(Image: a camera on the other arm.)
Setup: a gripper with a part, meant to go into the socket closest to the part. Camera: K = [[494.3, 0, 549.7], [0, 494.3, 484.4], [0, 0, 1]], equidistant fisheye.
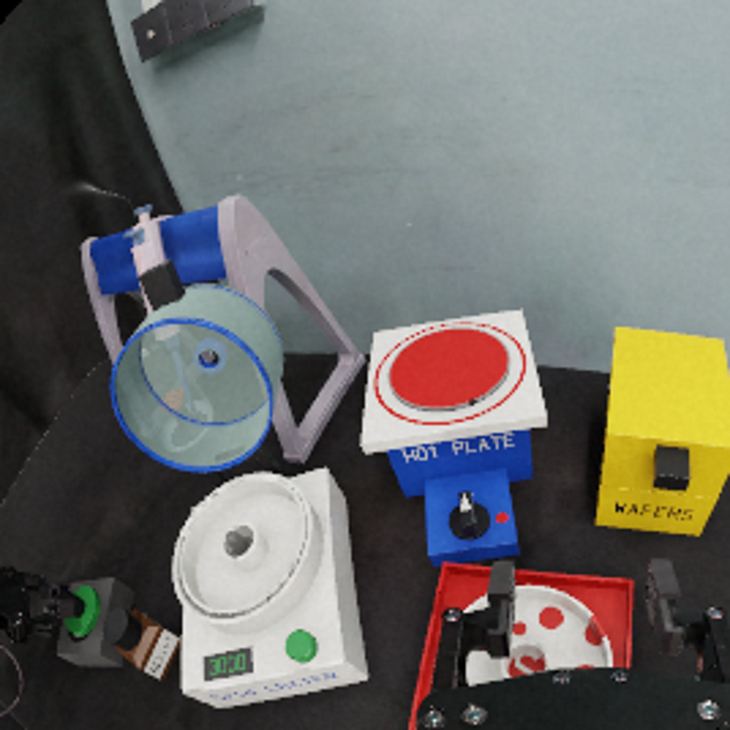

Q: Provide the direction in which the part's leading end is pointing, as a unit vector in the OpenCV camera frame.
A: [0.01, 0.56, 0.83]
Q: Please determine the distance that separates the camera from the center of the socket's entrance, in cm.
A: 60.3 cm
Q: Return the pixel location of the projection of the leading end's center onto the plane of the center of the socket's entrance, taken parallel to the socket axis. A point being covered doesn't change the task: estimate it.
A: (87, 614)
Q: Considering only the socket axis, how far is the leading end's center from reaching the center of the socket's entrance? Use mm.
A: Unclear at this size: roughly 0 to 13 mm. A closer look would settle it.
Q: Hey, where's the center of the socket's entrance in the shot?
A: (82, 617)
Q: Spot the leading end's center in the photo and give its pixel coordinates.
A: (84, 612)
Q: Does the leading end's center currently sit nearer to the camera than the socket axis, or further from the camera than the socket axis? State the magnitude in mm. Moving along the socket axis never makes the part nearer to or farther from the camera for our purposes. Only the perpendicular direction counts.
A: Unclear from this view: probably between 25.0 mm nearer and 3.0 mm nearer. I'd look again from closer, or from another side.
